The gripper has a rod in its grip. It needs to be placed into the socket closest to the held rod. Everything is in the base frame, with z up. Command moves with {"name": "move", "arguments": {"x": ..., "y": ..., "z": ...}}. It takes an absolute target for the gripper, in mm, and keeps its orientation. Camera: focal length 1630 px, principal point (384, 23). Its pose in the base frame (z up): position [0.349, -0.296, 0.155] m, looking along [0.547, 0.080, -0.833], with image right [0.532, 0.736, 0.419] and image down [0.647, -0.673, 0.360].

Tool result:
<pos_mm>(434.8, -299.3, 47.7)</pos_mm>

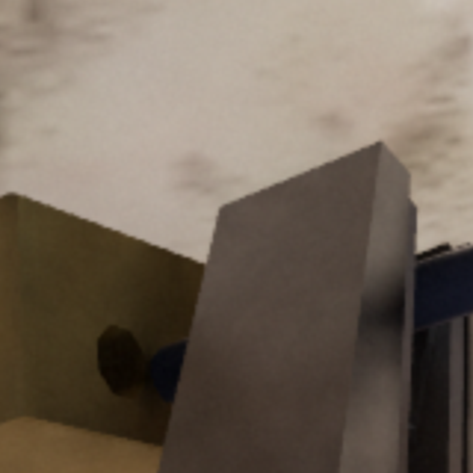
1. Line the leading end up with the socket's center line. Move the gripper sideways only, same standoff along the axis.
{"name": "move", "arguments": {"x": 429.6, "y": -300.2, "z": 49.0}}
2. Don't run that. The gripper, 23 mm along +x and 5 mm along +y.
{"name": "move", "arguments": {"x": 457.8, "y": -294.3, "z": 47.7}}
